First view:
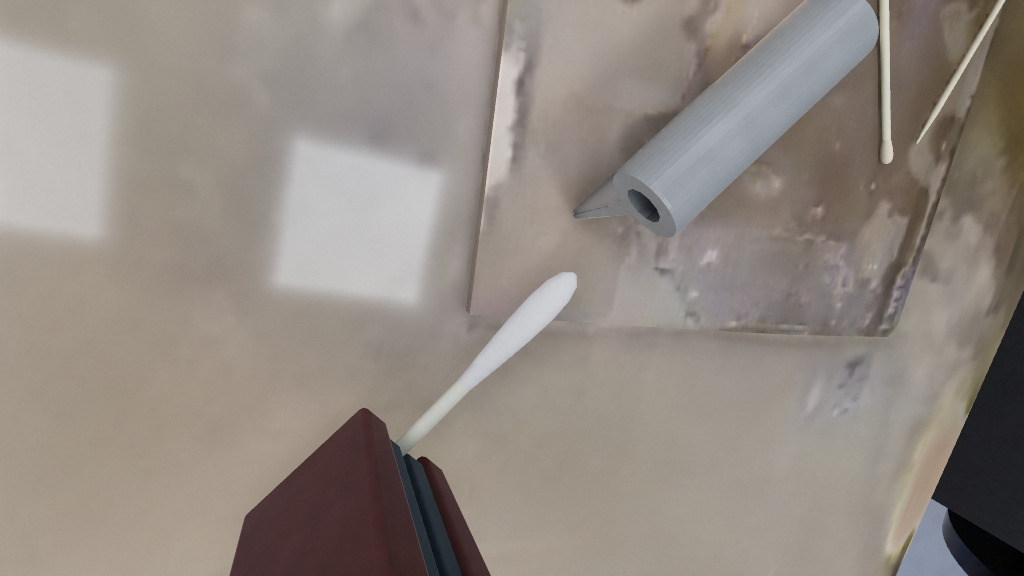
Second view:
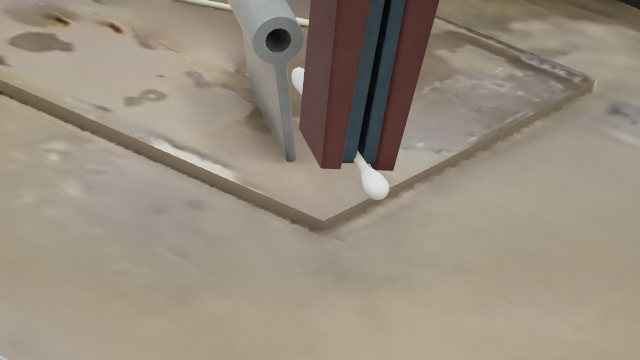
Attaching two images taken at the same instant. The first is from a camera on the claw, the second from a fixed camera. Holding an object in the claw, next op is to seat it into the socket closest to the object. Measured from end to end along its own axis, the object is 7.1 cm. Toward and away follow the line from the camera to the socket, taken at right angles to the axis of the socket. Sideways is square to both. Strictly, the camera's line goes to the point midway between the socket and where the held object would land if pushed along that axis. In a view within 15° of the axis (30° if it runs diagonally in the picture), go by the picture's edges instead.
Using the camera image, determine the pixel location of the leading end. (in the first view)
x=574, y=274
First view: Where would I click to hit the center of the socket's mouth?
x=643, y=205
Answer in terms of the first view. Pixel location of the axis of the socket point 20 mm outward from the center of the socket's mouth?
x=543, y=298
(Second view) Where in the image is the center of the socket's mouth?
x=278, y=40
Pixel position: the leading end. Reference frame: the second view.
x=296, y=71
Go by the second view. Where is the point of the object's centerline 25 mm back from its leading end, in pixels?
x=324, y=111
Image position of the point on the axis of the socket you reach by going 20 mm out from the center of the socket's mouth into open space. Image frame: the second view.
x=298, y=76
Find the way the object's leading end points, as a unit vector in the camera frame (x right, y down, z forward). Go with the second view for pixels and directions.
[-0.25, -0.39, 0.88]
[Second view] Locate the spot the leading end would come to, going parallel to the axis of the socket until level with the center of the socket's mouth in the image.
x=283, y=47
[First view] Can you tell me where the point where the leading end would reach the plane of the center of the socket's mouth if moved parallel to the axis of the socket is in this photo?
x=641, y=211
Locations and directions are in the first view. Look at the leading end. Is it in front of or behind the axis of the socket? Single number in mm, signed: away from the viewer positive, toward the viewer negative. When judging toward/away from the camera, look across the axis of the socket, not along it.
2
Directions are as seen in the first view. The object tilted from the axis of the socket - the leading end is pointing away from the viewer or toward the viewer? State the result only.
Away
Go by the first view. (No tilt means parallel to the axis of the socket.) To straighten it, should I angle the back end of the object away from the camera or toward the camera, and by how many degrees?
Away from the camera, 4 degrees
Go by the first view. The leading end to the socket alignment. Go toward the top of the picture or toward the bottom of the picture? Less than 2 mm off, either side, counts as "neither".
neither
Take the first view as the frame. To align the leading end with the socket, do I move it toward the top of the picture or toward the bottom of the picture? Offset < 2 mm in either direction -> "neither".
neither
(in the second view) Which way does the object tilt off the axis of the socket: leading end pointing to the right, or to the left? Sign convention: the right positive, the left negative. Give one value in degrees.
-3
